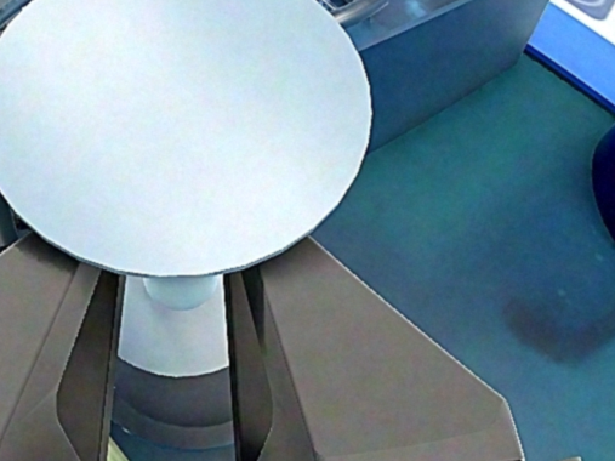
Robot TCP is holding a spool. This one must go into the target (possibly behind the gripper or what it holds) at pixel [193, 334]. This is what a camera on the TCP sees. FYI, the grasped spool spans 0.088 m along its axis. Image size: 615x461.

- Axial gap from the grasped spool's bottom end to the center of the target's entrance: 35.8 mm
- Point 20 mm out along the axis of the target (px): (194, 316)
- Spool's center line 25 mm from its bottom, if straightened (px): (181, 238)
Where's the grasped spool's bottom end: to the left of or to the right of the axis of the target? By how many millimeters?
4.5 mm left
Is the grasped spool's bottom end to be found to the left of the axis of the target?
Yes
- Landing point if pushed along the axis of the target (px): (180, 316)
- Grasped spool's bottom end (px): (180, 277)
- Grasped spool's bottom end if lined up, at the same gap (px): (196, 298)
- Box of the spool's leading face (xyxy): [79, 188, 282, 376]
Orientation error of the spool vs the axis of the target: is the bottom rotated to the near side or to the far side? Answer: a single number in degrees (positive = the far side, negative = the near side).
5
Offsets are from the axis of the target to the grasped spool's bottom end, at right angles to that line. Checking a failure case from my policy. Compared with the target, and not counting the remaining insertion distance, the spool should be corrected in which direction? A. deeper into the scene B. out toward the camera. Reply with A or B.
B
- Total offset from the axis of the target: 7.5 mm
